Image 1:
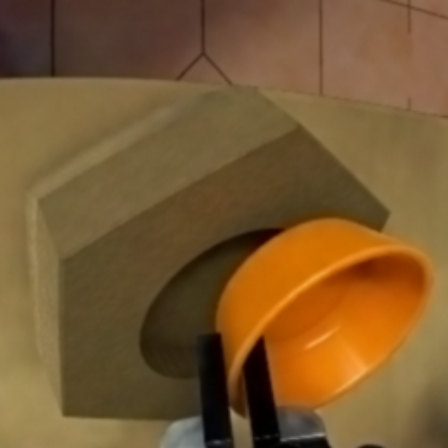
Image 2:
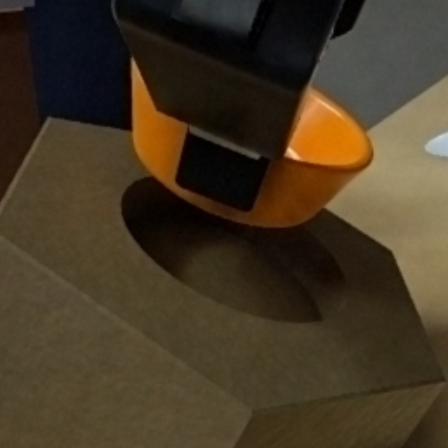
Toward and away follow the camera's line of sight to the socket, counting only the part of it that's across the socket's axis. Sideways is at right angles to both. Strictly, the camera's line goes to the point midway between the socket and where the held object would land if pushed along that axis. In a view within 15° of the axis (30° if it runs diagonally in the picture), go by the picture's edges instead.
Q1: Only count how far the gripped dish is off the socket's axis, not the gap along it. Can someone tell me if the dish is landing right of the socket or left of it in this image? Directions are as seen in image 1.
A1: It's landing right of it.
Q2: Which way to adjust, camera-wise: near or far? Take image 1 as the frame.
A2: Far.
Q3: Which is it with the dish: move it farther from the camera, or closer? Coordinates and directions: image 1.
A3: Move it farther from the camera, 4 mm.
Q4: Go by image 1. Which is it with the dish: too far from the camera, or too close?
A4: Too close to the camera, 4 mm.
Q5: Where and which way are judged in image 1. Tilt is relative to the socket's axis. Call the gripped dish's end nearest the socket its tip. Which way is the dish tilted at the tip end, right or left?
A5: Right
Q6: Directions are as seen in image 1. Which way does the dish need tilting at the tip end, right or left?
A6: Left
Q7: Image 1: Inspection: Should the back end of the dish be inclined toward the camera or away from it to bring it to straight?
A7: The back end should be inclined 3° away from the camera.
